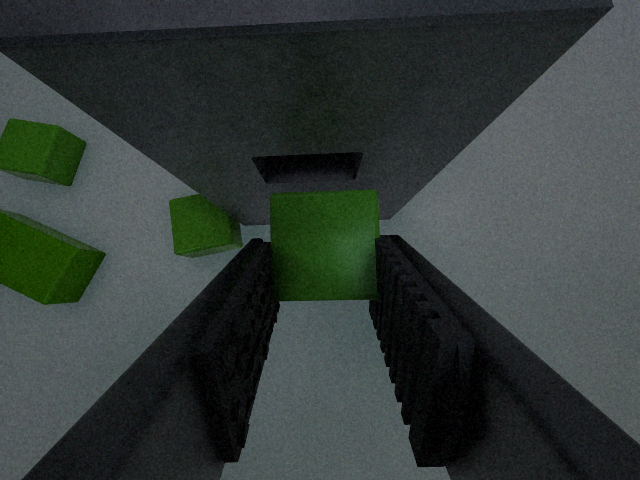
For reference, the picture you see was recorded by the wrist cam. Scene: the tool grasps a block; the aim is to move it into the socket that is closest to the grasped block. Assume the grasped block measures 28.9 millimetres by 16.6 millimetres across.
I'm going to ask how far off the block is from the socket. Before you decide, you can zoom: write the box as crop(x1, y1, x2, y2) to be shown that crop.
crop(210, 70, 500, 360)
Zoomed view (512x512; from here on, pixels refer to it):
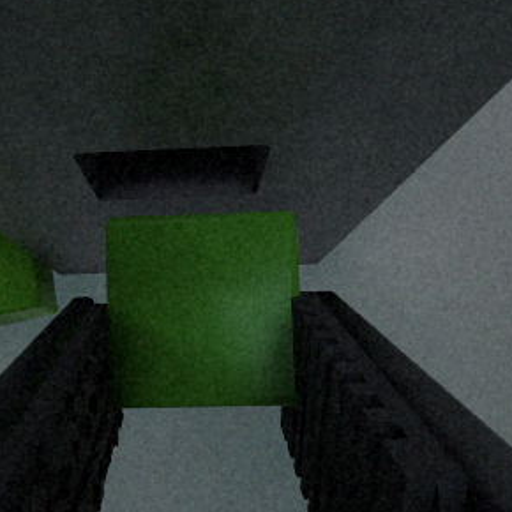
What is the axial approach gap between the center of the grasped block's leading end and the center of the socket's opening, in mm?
8.1 mm
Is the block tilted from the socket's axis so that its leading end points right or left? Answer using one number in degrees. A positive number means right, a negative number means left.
1
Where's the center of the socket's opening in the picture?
(174, 176)
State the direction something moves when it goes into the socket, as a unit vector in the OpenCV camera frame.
[-0.04, -0.98, 0.18]
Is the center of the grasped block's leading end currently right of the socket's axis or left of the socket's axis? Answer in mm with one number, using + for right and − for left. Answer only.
4.1
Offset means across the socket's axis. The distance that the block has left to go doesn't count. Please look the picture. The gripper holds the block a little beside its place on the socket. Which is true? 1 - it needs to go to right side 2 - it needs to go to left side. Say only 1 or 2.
2
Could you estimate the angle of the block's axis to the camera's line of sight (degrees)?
76°
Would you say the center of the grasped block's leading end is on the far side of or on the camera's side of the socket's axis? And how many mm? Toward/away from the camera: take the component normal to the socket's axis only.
Far side, 1.5 mm
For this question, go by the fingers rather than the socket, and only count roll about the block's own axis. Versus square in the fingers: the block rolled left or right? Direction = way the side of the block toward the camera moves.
Left
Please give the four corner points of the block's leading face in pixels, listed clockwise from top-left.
(103, 214), (298, 207), (280, 233), (126, 238)
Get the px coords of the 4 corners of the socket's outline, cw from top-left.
(71, 153), (271, 144), (256, 194), (99, 201)
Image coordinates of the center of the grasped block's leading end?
(201, 224)
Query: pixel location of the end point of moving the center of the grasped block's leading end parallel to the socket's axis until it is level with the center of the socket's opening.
(199, 179)
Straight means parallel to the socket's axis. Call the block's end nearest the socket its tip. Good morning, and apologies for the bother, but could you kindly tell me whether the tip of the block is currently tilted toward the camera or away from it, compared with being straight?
Toward
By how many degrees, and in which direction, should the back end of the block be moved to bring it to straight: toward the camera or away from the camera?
6°, toward the camera
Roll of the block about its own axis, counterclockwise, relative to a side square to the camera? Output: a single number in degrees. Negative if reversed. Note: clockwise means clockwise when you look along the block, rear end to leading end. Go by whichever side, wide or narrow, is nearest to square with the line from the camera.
1
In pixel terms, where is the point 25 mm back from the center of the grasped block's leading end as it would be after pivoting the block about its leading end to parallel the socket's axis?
(208, 376)
